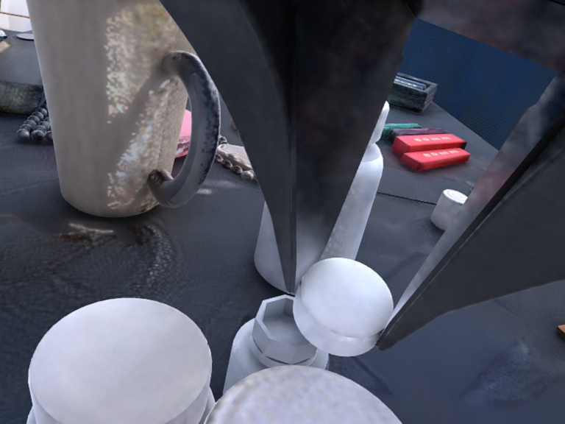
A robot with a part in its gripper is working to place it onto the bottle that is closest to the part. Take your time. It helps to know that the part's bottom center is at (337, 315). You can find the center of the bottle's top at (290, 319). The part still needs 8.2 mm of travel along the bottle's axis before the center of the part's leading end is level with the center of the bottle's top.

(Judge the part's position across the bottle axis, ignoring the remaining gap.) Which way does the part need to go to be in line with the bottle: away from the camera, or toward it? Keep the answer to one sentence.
It needs to go away from the camera.
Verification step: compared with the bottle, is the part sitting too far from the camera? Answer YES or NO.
NO
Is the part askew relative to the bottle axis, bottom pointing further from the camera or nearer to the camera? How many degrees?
further, 13.1°
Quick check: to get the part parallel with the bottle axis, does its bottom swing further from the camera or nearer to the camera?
nearer
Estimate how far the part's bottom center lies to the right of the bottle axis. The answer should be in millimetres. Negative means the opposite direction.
13.0
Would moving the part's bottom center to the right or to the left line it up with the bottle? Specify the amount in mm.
left, 13.0 mm
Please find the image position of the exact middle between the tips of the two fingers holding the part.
(341, 315)
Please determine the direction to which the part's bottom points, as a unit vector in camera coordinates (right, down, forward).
[-0.17, 0.70, 0.69]
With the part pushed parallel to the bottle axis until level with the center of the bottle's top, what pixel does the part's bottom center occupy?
(330, 335)
